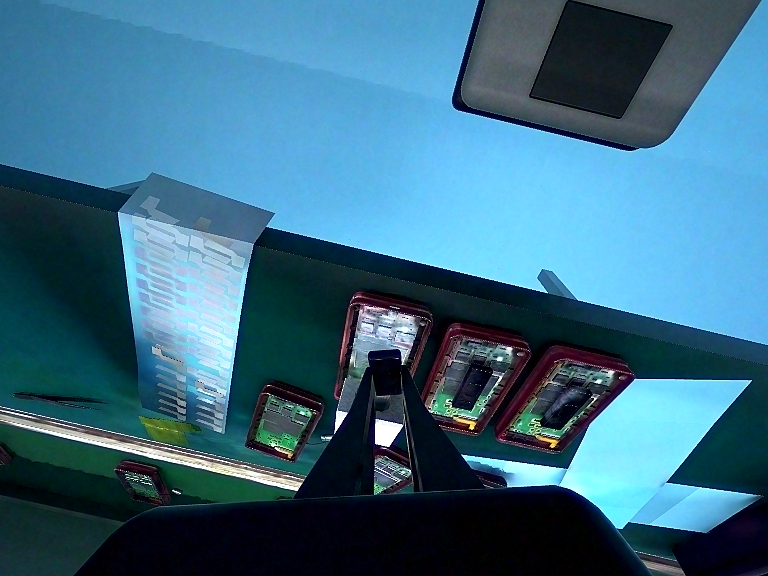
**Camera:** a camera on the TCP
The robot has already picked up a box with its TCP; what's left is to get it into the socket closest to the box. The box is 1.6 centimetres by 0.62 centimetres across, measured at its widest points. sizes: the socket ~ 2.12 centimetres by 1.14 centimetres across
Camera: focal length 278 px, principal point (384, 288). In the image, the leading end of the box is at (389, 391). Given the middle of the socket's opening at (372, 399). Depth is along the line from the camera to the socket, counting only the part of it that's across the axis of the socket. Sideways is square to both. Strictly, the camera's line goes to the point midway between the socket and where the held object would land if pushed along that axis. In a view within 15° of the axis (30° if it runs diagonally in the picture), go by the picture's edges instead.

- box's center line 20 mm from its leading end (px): (387, 377)
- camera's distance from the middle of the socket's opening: 17.6 cm
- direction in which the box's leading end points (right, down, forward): [0.06, 0.67, 0.74]
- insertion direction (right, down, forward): [-0.16, 0.66, 0.73]
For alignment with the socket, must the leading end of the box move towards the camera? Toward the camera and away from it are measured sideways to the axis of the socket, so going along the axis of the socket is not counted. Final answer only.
yes
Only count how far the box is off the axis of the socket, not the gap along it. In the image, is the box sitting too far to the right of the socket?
Yes
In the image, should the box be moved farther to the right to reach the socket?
No
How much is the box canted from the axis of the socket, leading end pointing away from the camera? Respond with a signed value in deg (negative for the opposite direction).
5
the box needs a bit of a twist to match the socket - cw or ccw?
cw
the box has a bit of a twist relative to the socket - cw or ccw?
ccw
